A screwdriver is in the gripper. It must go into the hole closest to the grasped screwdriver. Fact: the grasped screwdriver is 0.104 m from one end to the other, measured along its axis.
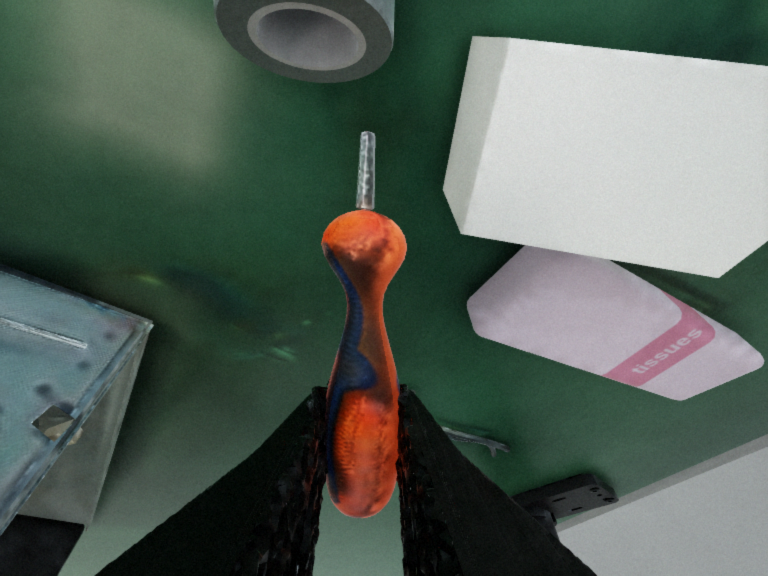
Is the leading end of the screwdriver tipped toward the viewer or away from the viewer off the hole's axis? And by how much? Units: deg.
9.9 degrees toward

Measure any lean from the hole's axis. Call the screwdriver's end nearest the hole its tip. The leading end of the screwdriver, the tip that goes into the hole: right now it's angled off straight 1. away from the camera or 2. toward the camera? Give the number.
2

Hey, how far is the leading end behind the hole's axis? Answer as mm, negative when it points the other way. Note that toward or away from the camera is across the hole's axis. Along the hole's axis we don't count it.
-6.2

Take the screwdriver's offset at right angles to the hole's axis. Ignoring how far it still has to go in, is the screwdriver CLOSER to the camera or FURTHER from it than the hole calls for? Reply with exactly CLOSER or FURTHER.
CLOSER

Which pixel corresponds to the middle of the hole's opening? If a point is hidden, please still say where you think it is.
(309, 41)

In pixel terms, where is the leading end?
(368, 132)

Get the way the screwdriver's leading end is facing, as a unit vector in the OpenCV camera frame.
[0.04, -0.96, -0.29]

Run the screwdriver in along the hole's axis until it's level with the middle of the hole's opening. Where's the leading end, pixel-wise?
(369, 30)

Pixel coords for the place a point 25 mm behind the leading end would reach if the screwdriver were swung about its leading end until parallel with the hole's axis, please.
(366, 248)
